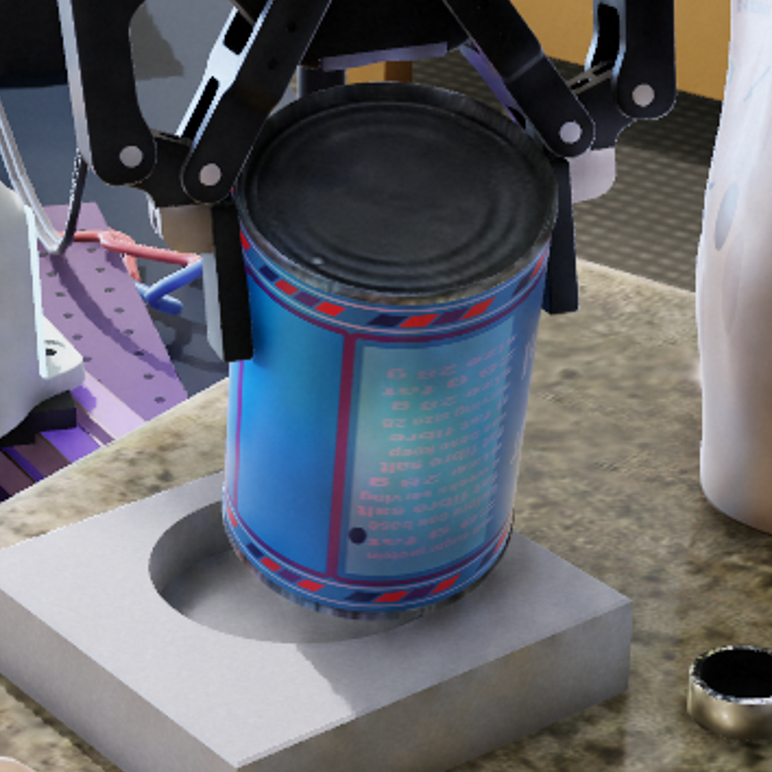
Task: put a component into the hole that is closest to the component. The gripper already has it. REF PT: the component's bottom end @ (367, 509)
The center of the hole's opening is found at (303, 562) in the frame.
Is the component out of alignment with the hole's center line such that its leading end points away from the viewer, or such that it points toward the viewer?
Away
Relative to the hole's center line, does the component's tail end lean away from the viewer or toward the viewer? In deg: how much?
19° toward
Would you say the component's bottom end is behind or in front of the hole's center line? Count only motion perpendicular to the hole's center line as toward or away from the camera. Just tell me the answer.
Behind
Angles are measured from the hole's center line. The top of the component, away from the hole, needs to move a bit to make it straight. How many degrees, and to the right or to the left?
3° to the left
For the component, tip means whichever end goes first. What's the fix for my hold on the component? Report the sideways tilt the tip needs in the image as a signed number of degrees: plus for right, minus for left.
3°
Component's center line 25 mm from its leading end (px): (373, 442)
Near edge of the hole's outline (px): (302, 643)
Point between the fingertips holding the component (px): (396, 360)
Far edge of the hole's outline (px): (305, 487)
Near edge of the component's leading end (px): (366, 621)
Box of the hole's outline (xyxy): [149, 488, 458, 643]
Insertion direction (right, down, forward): [0.00, 0.90, 0.43]
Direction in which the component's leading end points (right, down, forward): [-0.05, 0.71, 0.70]
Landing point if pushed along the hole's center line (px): (367, 553)
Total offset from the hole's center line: 17.0 mm
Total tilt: 19°
